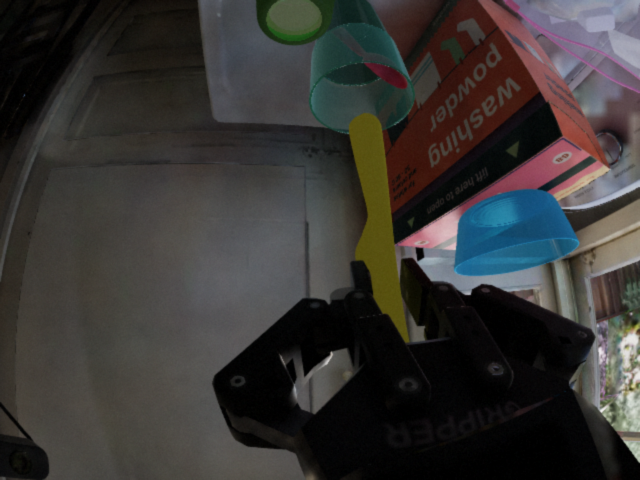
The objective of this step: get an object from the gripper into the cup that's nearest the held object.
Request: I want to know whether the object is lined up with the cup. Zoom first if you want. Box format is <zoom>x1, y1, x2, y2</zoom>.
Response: <zoom>270, 10, 470, 210</zoom>
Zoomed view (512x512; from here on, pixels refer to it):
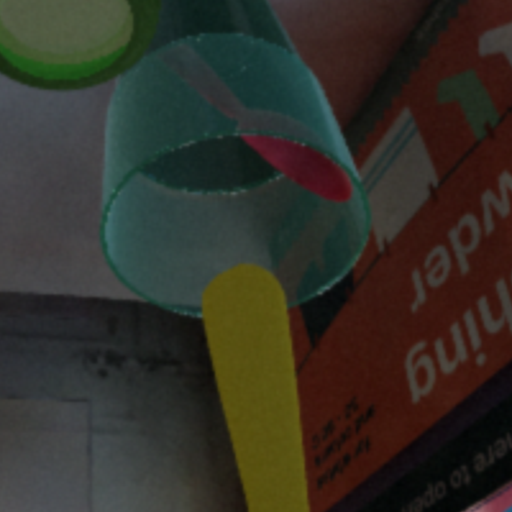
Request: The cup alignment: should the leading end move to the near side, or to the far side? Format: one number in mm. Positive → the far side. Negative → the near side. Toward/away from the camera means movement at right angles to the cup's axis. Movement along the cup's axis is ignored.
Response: 0
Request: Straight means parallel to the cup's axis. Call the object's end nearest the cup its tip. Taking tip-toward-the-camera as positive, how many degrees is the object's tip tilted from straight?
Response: -4 degrees
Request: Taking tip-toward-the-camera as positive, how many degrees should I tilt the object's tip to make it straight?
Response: 4 degrees
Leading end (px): [242, 266]
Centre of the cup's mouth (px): [236, 234]
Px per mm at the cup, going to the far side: 2.2
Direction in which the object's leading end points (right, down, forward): [-0.02, -0.91, 0.41]
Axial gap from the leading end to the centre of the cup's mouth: 14 mm
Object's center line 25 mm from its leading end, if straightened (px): [251, 327]
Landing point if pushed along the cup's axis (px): [237, 234]
